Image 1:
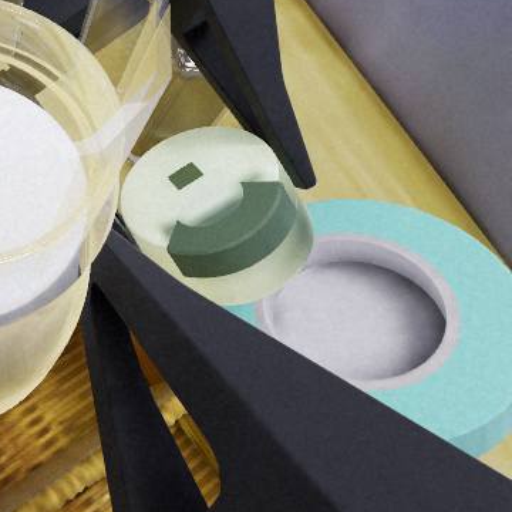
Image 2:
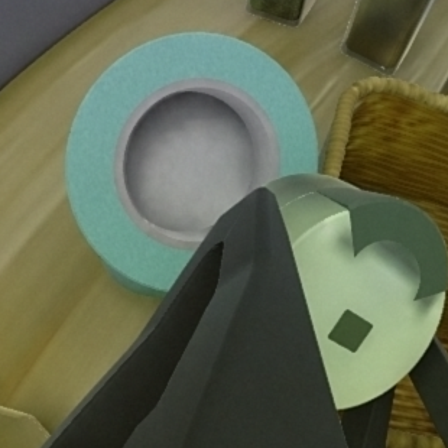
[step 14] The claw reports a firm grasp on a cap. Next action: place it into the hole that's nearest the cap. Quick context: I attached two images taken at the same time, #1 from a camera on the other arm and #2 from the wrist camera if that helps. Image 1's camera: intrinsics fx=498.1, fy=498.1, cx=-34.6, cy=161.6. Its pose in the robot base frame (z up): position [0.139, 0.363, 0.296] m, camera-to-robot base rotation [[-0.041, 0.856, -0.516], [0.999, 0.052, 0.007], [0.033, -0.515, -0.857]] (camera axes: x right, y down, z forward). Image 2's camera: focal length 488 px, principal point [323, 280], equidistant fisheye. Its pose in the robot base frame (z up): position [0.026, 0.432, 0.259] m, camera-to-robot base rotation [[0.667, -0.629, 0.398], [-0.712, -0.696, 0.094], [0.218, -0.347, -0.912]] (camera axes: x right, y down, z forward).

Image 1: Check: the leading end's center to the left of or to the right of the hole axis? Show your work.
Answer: Leading end at [223, 235], hole at [345, 304]
Gap along the axis ≈ 55.6 mm
Pushed straight in, it lands at [266, 306]
Its miss has a component of 72.8 px to the left
Scale that way ≈ 3.04 px/mm
Offset = 72.8 / 3.04 = 23.9 mm
So: Left
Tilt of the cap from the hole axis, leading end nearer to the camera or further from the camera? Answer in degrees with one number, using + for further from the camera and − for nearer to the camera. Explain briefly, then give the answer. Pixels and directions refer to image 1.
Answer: Leading end at [223, 235]
20 mm back along its center line: [202, 200]
If it were straight, that would be at [203, 203]
The difference has a component of 3.3 px further from the camera
At about 2.72 px/mm, that's 3.3 / 2.72 = 1.2 mm
Its rear end leans asin(1.2 / 20) = 3° that way, so its leading end points nearer to the camera
So: -3
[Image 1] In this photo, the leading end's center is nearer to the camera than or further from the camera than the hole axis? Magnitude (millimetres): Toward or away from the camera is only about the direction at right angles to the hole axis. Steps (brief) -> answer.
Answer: Image 1: leading end at [223, 235], hole at [345, 304]
Image 2: leading end at [301, 271], hole at [200, 165]
Let g be the gap along the axis, d the offset away from image 1's camera, and s the offset to the right in image 1
s ≈ -24.0 mm
In image 1 it looks 25.7 mm out along the axis: 0.4 g + 0.91 d + 0.12 s = 25.7
In image 2 it looks 30.8 mm out along the axis: 0.27 g - 0.53 d - 0.8 s = 30.8
Solving: g = 56.2 mm, d = 6.7 mm
So: 6.7 mm further
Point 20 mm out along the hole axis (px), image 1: [335, 279]
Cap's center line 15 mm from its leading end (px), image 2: [329, 292]
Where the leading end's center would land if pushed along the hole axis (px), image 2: [229, 228]
